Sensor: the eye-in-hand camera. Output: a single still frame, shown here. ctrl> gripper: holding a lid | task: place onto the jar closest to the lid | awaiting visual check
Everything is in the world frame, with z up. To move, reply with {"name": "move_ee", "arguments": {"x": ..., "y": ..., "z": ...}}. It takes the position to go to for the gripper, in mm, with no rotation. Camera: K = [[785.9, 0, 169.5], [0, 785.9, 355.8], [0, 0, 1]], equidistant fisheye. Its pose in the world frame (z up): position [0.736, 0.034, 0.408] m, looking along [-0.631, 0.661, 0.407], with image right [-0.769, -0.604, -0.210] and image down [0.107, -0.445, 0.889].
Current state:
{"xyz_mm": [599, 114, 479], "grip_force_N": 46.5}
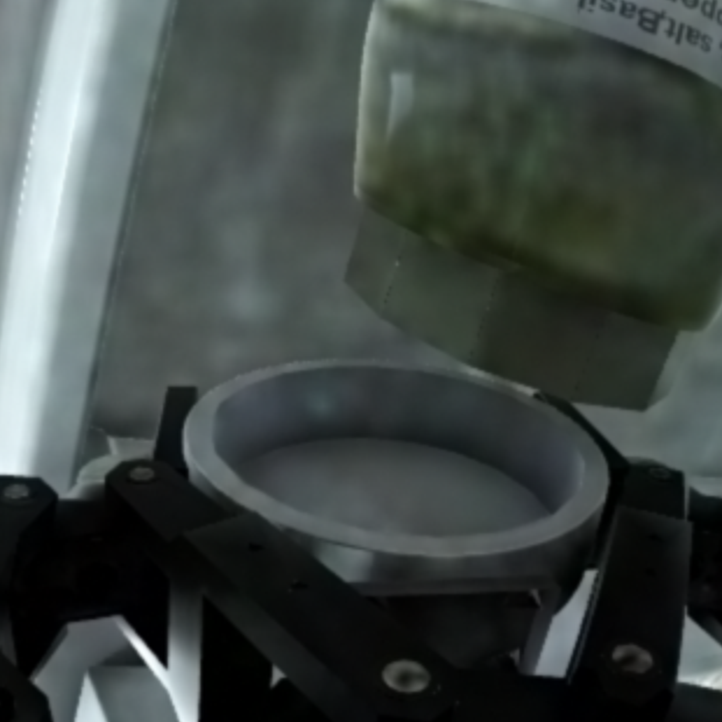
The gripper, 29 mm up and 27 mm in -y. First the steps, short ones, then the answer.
Now at [599, 114, 479]
Move by [0, -27, 29]
x: 599 + 0 = 599
y: 114 - 27 = 87
z: 479 + 29 = 508
=> {"name": "move_ee", "arguments": {"x": 599, "y": 87, "z": 508}}
